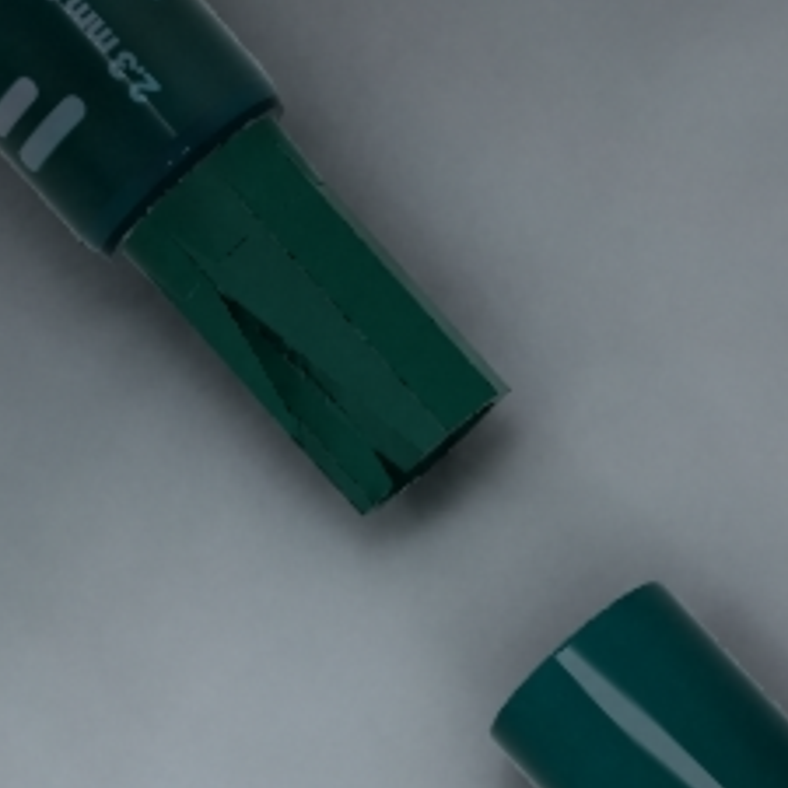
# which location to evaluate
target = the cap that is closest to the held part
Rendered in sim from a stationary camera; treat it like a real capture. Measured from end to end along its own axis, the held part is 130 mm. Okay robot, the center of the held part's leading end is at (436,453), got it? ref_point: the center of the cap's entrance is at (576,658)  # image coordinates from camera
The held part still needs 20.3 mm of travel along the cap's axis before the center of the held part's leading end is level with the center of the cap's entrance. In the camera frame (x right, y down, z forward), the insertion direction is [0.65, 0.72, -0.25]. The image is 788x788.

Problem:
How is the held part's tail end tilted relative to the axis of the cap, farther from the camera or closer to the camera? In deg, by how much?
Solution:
closer, 8.5 deg

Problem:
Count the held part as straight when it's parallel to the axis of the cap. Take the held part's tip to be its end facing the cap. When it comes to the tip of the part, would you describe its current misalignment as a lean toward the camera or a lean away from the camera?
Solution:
Away

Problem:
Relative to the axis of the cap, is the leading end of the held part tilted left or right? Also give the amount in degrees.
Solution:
left, 1.5 deg

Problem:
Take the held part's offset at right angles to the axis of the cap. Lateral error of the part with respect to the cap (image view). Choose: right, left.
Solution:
Right

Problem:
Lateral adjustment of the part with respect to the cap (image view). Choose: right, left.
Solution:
Left

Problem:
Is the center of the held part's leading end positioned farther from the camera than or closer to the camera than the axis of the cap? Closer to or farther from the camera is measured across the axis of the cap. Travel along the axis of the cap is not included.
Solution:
farther

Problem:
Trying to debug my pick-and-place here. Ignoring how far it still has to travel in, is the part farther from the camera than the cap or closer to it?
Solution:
Farther
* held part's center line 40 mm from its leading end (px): (102,77)
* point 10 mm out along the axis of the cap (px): (489,566)
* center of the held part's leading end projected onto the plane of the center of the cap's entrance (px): (610,638)
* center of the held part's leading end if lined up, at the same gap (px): (401,471)
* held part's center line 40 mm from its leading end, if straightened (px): (104,98)
